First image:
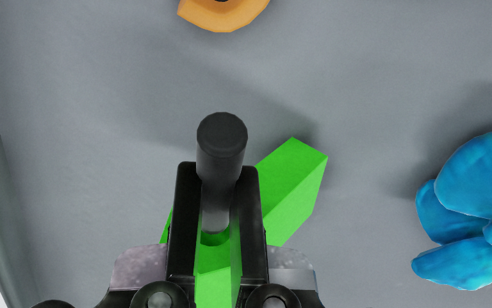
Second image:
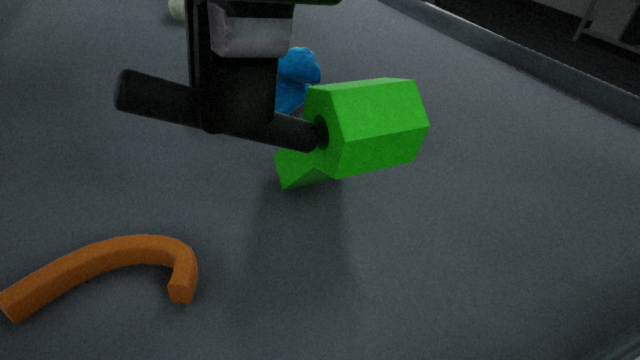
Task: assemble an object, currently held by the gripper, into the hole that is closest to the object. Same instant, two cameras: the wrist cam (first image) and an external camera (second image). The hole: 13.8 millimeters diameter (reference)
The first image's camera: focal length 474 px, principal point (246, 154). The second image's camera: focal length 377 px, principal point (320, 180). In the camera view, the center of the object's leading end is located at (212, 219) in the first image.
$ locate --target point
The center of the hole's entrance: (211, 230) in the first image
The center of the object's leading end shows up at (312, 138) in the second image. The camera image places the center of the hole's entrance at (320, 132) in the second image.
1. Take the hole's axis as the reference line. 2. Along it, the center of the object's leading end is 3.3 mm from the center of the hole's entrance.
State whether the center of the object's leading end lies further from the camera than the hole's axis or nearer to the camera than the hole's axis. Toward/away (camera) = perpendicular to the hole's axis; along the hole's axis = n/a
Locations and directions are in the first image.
further
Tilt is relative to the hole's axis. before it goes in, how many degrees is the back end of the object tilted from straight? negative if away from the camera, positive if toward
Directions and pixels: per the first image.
+25°
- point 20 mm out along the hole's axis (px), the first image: (215, 190)
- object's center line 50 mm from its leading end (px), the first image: (219, 163)
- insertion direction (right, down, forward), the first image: [-0.11, 0.76, 0.65]
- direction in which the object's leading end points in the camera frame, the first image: [-0.10, 0.41, 0.90]
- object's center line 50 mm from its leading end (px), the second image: (182, 105)
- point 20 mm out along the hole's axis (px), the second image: (271, 141)
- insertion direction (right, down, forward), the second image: [0.90, -0.21, 0.40]
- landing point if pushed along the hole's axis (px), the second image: (319, 137)
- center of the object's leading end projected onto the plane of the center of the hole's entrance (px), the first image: (212, 225)
